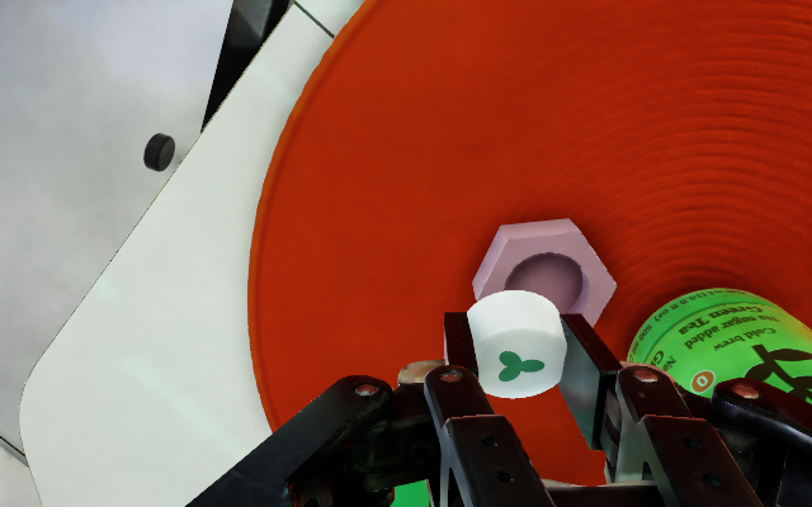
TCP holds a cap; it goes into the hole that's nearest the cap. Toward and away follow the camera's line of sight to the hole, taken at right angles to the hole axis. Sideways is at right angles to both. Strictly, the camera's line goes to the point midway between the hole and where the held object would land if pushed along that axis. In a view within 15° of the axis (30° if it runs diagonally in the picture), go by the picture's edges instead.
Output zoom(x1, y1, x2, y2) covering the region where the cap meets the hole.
zoom(310, 130, 650, 470)
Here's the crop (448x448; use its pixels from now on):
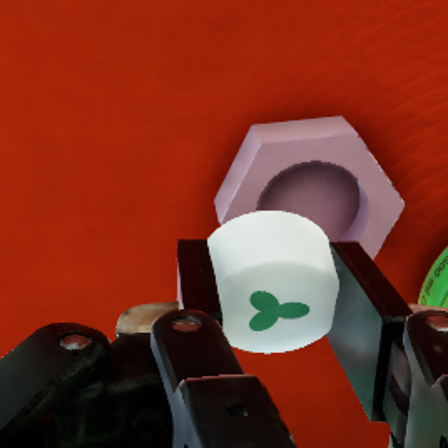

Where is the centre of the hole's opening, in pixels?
(312, 214)

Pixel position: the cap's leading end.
(264, 257)

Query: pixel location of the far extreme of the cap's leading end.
(286, 298)

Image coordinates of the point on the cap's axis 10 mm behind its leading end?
(270, 289)

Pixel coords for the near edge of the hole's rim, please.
(291, 165)

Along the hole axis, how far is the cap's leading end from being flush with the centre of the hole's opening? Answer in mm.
39.5 mm

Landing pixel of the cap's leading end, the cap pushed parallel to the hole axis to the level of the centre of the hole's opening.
(244, 197)

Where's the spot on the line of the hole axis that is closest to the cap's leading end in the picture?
(346, 277)

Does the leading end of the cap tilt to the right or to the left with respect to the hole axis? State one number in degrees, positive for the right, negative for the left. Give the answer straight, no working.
7

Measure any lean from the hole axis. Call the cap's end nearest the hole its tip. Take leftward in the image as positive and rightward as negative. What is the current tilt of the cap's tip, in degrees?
-7°

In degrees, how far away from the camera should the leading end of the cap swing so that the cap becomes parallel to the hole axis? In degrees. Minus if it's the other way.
18

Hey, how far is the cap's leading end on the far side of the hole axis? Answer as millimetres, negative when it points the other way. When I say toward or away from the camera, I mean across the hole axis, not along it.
-12.6

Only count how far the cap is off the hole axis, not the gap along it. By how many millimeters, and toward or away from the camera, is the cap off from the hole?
12.6 mm toward the camera.
